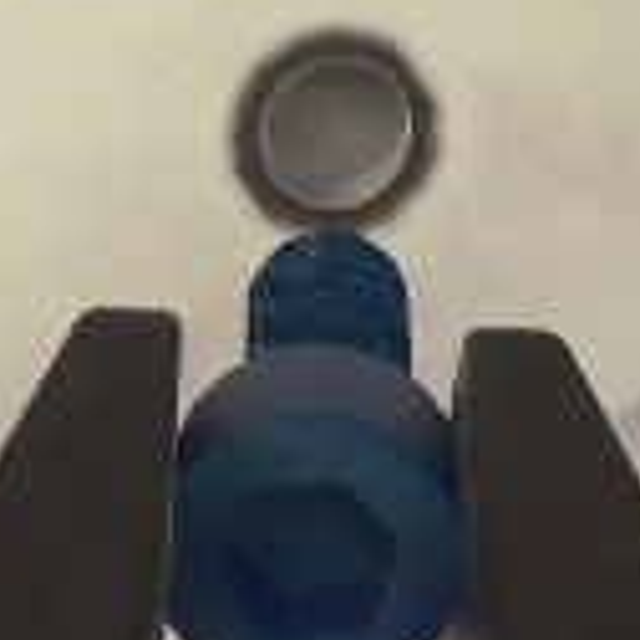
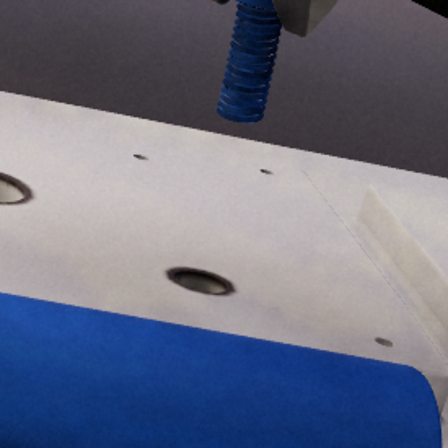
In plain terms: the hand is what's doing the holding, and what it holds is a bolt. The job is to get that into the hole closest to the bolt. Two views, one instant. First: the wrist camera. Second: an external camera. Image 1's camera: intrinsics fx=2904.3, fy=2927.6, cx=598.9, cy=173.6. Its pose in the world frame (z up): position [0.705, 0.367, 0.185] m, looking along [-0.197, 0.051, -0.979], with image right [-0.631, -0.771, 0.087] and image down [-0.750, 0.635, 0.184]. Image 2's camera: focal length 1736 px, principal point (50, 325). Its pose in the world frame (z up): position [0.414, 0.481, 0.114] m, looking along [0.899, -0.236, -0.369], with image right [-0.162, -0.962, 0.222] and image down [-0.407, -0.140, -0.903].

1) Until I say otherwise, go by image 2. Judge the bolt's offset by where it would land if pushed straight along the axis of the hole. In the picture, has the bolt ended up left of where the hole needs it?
Yes
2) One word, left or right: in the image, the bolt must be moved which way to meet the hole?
right
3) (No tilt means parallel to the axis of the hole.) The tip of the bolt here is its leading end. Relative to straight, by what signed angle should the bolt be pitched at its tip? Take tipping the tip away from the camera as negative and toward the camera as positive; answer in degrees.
+7°
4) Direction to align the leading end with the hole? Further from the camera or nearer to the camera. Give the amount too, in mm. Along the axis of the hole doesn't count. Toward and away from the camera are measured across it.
3 mm further
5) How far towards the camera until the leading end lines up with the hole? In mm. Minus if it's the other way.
-3
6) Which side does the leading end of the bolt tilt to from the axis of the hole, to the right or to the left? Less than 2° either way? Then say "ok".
Right
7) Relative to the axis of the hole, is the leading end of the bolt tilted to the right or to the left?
Right
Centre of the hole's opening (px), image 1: (334, 135)
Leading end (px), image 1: (328, 303)
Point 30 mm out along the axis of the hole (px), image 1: (332, 241)
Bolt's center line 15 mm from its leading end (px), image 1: (321, 428)
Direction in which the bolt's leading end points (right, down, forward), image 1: [-0.07, -0.32, 0.94]
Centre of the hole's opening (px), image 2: (200, 281)
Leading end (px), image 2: (239, 114)
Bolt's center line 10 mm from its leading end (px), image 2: (251, 57)
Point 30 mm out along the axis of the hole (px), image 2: (246, 116)
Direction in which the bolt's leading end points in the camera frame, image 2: [-0.13, 0.87, 0.48]
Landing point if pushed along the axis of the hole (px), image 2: (192, 284)
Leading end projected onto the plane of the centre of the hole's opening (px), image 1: (331, 183)
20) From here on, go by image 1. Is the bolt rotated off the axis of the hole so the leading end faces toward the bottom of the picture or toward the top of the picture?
Up
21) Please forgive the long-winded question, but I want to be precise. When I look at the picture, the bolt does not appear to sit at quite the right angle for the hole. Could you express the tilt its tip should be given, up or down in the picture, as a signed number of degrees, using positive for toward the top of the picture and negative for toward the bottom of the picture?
-8°
